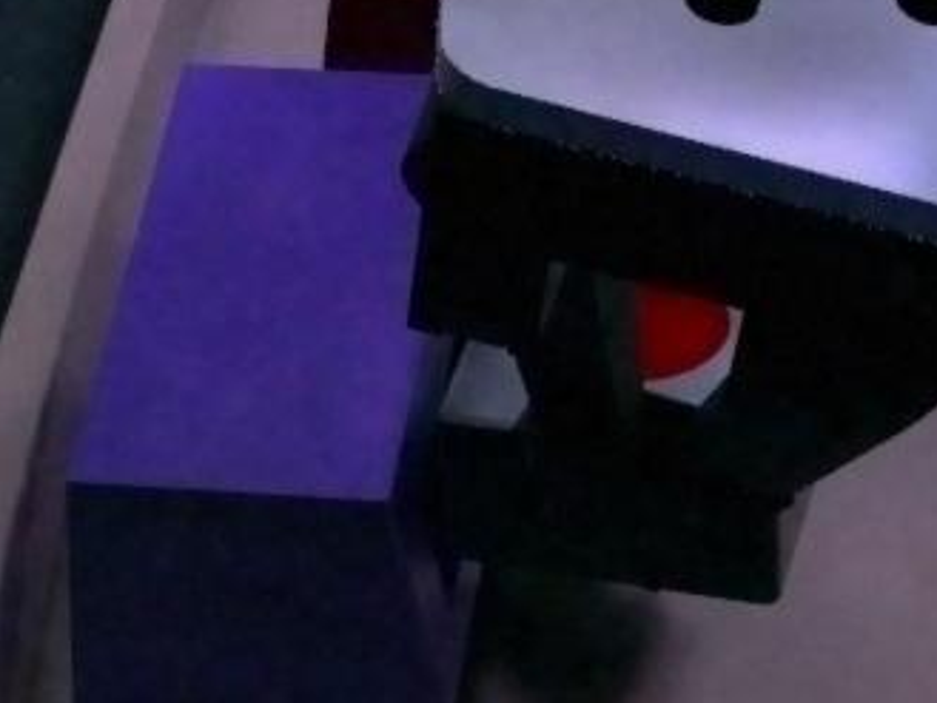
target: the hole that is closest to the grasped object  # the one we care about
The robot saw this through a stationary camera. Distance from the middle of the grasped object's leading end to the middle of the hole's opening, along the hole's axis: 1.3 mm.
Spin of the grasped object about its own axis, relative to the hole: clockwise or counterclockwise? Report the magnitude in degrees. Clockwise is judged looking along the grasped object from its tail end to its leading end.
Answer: Clockwise, 14°
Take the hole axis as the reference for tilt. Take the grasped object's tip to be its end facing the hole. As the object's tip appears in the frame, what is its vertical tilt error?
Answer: Tip tilted up
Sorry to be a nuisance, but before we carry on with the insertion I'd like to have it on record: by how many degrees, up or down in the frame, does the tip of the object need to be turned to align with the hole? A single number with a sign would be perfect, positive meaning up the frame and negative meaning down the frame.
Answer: -3°
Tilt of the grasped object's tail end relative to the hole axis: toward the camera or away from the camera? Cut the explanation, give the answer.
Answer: Toward
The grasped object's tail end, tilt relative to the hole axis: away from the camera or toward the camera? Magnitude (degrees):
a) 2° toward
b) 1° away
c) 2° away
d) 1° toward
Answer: a
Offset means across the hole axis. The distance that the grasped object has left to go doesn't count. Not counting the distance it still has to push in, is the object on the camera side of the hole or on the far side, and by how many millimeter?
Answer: On the far side, 3.3 mm.
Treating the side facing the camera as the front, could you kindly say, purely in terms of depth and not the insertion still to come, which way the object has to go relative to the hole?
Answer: Toward the front
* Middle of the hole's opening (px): (465, 412)
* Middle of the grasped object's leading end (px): (485, 378)
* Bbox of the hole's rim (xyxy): [420, 211, 506, 615]
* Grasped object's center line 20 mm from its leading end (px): (664, 399)
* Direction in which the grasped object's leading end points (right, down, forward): [-0.98, -0.12, 0.14]
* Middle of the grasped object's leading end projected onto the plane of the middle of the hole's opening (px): (473, 378)
